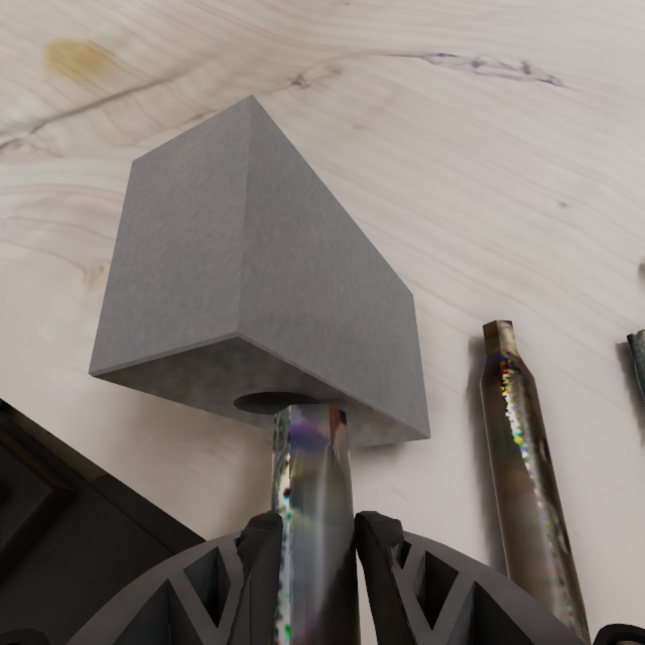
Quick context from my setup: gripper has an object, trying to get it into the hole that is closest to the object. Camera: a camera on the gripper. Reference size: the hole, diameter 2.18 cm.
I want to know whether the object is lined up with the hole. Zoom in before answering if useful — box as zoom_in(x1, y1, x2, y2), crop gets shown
zoom_in(90, 245, 490, 645)
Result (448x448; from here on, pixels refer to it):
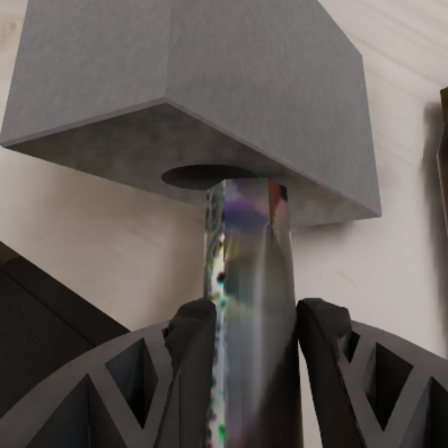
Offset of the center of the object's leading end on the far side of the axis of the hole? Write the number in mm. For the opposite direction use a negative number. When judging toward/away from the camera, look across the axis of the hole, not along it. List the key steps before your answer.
Leading end at (246, 188), hole at (209, 178)
Gap along the axis ≈ 1.8 mm
Pushed straight in, it lands at (246, 181)
Its miss has a component of 2.9 px to the far side
Scale that way ≈ 1.17 px/mm
Offset = 2.9 / 1.17 = 2.5 mm
So: 2.5
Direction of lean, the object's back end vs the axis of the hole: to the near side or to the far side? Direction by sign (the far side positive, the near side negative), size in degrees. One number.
-2
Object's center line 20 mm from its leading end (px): (249, 281)
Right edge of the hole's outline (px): (258, 178)
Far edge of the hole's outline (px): (211, 190)
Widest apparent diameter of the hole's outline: 97 px
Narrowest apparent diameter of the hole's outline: 26 px
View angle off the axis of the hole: 75°
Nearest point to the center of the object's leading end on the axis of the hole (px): (209, 186)
